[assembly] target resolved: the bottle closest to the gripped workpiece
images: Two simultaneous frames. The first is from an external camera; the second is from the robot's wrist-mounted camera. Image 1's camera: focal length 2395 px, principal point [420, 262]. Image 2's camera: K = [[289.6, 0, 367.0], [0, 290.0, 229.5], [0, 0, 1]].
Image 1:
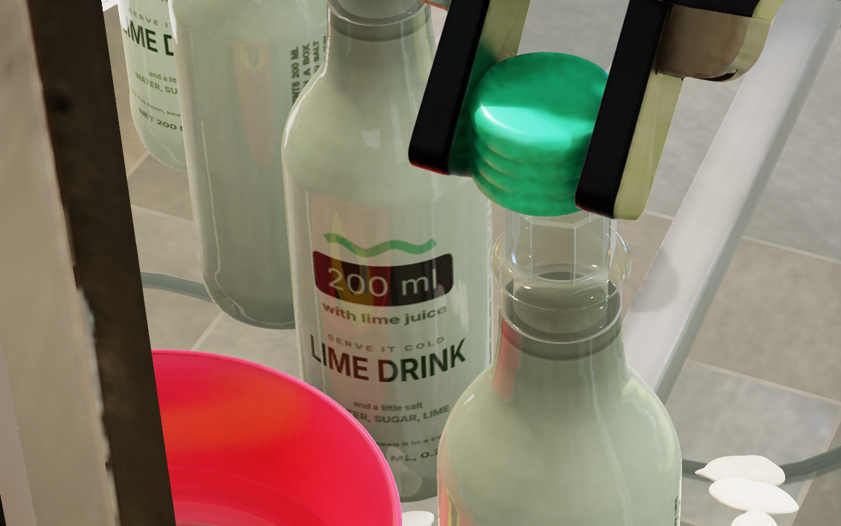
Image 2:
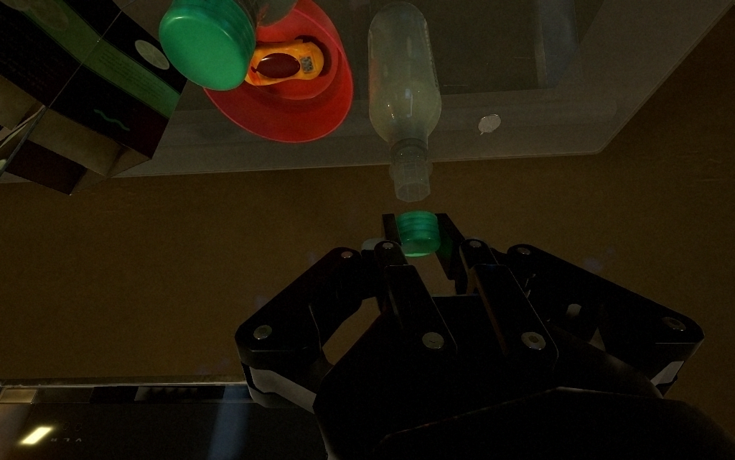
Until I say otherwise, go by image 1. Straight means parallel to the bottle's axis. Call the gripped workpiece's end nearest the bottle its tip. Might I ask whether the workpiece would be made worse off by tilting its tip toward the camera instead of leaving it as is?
No
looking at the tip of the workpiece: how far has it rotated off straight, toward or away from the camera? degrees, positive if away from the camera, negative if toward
+2°
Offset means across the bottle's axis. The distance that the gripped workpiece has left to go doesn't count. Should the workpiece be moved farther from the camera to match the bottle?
Yes
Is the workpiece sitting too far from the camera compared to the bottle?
No
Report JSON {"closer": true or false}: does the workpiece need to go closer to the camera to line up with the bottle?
{"closer": false}
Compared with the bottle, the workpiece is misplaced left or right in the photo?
Left
